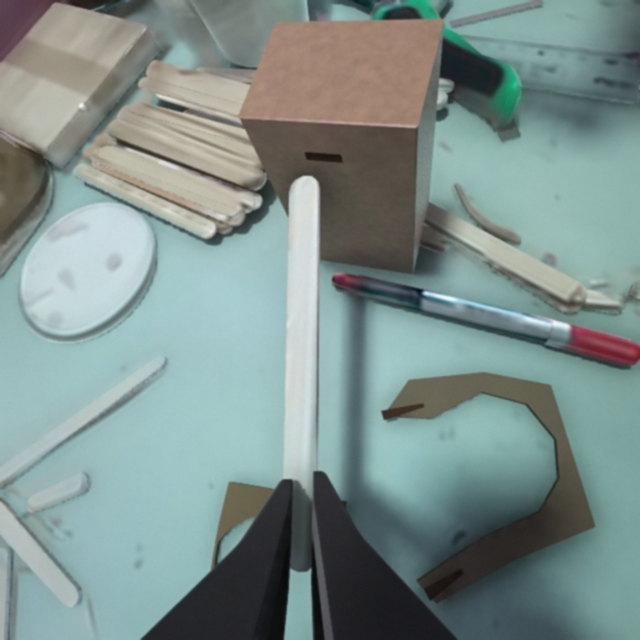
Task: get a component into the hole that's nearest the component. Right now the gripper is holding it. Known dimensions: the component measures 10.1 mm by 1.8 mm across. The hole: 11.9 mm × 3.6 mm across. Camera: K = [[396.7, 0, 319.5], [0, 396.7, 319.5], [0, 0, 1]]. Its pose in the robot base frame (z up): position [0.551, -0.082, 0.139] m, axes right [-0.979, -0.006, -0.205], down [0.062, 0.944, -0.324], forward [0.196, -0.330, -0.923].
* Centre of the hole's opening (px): (323, 157)
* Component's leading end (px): (304, 177)
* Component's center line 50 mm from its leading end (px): (302, 334)
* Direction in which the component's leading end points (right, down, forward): [0.01, -0.98, 0.18]
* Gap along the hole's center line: 5 mm
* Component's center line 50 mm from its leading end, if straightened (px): (255, 325)
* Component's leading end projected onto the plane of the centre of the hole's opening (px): (308, 163)
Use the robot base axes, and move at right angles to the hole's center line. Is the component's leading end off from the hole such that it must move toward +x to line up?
No
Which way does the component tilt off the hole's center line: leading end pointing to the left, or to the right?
Left
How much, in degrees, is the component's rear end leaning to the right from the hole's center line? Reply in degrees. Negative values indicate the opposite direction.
15.7
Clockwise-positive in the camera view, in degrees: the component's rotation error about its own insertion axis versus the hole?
-10.9°
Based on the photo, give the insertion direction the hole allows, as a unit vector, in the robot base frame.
[-0.26, -0.97, 0.00]
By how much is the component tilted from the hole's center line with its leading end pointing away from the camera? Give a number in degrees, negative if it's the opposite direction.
-2.8
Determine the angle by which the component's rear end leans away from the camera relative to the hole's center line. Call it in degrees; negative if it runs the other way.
2.8
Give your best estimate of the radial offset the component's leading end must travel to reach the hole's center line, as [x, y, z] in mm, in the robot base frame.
[-5.4, 1.5, 3.3]
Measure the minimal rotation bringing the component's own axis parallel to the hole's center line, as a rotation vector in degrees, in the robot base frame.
[9, -2, -13]
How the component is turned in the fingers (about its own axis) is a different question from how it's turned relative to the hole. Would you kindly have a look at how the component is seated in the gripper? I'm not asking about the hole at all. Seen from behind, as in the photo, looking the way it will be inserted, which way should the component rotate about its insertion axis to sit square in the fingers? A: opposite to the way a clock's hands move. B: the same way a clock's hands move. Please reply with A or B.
B
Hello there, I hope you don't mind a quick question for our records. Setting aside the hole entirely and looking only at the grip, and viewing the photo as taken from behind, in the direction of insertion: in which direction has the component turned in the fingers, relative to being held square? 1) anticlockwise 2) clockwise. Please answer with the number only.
1
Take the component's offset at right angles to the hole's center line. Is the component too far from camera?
Yes
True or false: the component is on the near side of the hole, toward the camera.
False
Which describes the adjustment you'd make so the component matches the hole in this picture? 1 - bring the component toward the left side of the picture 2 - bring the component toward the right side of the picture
2
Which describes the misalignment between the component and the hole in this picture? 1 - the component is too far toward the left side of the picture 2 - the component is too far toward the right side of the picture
1
